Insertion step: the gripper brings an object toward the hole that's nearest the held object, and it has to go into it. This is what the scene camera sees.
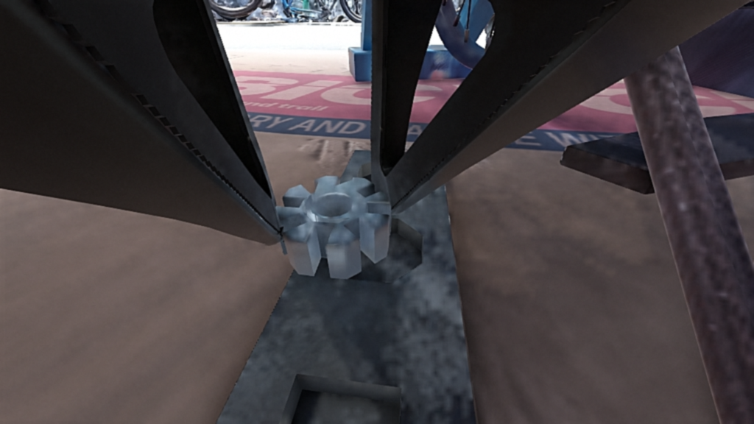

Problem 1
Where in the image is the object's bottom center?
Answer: (337, 237)
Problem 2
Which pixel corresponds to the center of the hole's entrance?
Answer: (375, 244)
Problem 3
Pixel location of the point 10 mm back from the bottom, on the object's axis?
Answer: (334, 210)
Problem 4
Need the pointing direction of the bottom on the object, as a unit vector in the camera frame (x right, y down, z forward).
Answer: [0.00, 0.80, 0.60]
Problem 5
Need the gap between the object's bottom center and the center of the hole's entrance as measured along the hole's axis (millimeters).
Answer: 10 mm
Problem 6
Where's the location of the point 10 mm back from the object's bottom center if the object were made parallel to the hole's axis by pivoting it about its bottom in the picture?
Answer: (333, 209)
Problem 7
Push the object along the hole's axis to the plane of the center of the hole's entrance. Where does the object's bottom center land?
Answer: (340, 260)
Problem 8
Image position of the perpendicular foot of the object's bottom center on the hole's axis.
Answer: (375, 221)
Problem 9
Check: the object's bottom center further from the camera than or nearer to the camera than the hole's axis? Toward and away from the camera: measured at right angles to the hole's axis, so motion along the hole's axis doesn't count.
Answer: nearer
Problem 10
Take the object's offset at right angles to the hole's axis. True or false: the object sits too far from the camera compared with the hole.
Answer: False
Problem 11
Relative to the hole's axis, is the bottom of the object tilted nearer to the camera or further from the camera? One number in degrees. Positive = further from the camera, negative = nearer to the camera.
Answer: 3
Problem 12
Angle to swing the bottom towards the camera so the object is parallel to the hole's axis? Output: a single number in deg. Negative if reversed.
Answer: 3
